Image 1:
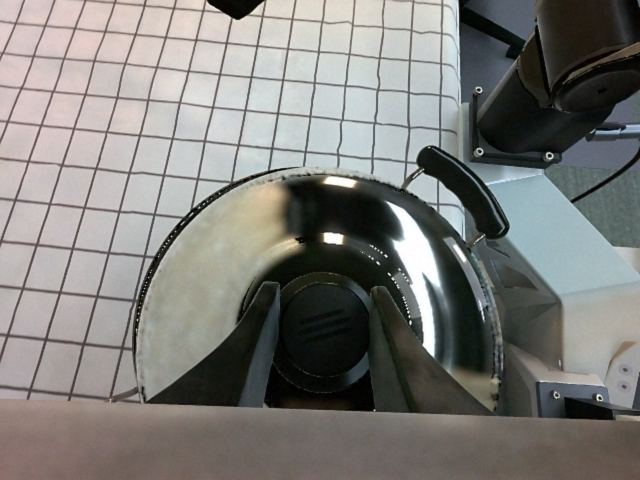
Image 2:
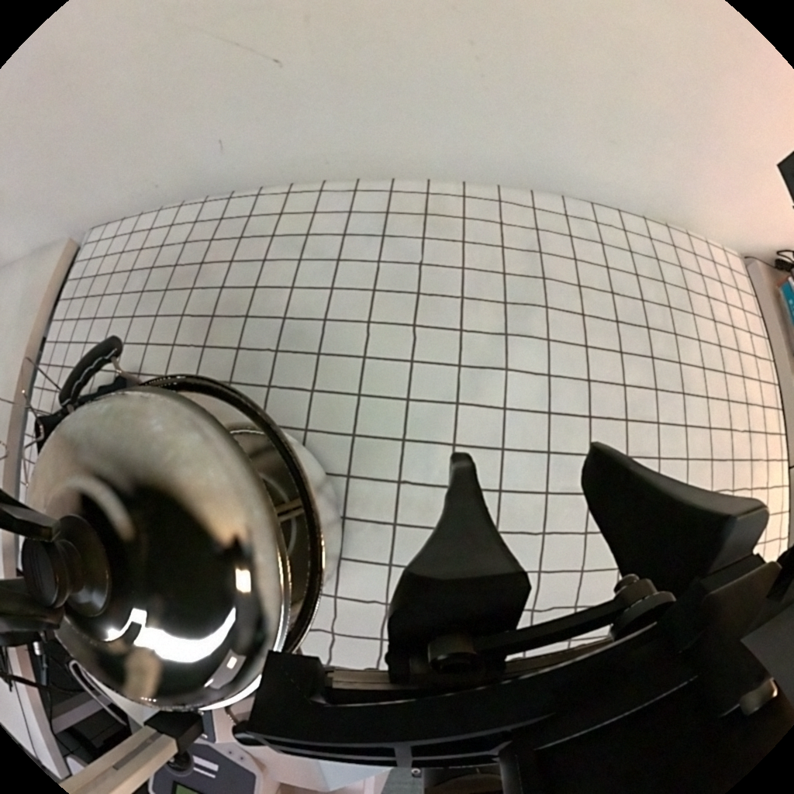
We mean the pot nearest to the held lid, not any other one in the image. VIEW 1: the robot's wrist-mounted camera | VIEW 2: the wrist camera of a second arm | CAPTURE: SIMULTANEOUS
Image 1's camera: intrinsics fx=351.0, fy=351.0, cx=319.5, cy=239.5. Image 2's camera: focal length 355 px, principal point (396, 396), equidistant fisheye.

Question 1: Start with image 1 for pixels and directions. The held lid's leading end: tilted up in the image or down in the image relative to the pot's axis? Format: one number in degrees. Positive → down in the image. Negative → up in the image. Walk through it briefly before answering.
Leading end at (320, 331)
50 mm back along its center line: (323, 328)
If it were straight, that would be at (322, 330)
The difference has a component of 2.3 px up in the image
At about 2.24 px/mm, that's 2.3 / 2.24 = 1.0 mm
Its rear end leans asin(1.0 / 50) = 1° that way, so its leading end points down in the image
So: 1
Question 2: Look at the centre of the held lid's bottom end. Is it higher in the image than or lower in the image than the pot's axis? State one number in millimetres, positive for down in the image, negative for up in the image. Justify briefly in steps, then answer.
Leading end at (320, 331), pot at (302, 319)
Gap along the axis ≈ 25.3 mm
Pushed straight in, it lands at (320, 331)
Its miss has a component of 12.2 px down in the image
Scale that way ≈ 1.53 px/mm
Offset = 12.2 / 1.53 = 8.0 mm
So: 8.0
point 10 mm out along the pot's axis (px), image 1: (301, 318)
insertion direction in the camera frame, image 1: [-0.01, 0.26, 0.97]
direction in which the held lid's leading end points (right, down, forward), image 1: [-0.02, 0.28, 0.96]
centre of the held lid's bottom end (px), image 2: (132, 556)
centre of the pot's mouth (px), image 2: (164, 536)
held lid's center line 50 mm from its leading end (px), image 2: (75, 566)
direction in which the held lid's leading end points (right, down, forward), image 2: [0.01, 0.25, 0.97]
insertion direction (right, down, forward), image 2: [0.03, 0.25, 0.97]
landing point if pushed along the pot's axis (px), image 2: (156, 552)
